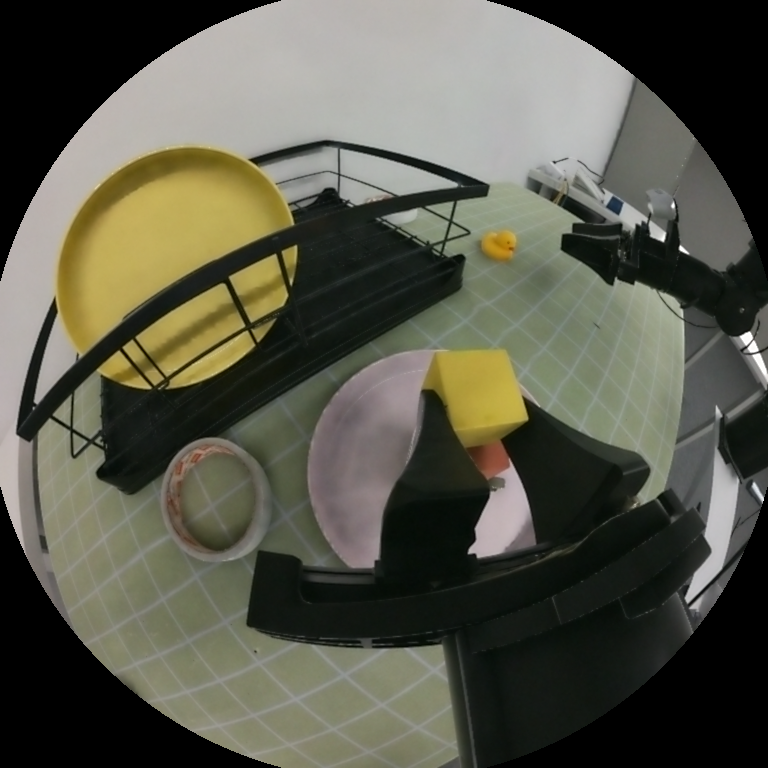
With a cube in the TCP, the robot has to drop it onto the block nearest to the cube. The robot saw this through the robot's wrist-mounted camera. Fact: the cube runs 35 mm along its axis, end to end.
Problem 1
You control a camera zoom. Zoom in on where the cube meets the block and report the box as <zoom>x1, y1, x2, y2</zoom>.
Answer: <zoom>400, 350, 560, 510</zoom>
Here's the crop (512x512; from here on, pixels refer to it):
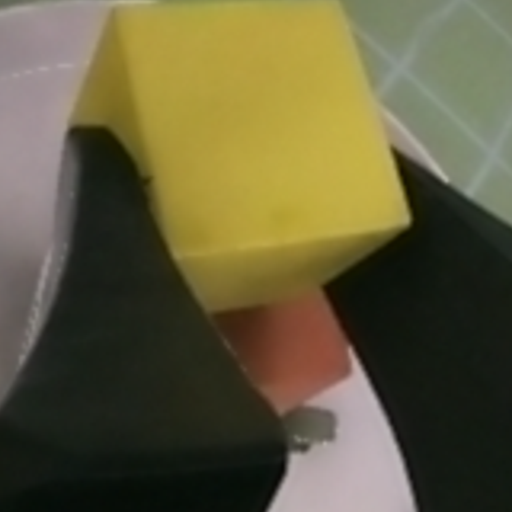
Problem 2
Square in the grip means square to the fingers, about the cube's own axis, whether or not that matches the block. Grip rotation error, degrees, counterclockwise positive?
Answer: +6°
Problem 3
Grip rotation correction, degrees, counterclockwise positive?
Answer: -6°
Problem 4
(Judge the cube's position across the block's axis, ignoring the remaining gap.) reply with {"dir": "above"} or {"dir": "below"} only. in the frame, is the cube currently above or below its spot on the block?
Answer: {"dir": "above"}
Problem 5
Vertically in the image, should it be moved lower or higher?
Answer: Lower
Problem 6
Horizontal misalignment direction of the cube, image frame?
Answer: left
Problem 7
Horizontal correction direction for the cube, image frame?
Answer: right
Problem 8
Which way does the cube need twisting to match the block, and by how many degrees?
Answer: Clockwise, 5°
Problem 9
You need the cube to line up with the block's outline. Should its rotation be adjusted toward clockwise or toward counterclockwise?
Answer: It should be adjusted toward clockwise.
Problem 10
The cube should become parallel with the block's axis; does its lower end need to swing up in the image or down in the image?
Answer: down
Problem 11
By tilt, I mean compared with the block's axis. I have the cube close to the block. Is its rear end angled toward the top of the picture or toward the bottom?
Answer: Bottom
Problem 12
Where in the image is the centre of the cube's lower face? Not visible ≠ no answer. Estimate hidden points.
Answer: (186, 209)
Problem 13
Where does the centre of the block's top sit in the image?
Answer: (243, 280)
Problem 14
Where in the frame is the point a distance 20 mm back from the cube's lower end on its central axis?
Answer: (228, 158)
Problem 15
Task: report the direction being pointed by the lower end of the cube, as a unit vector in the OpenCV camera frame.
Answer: [-0.05, 0.45, 0.89]
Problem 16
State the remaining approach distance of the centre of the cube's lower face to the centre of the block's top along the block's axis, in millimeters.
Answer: 4.6 mm
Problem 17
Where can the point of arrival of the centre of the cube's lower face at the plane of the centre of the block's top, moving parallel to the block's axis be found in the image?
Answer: (178, 221)
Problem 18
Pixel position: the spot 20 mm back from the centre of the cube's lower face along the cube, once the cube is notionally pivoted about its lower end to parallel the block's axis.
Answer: (226, 151)
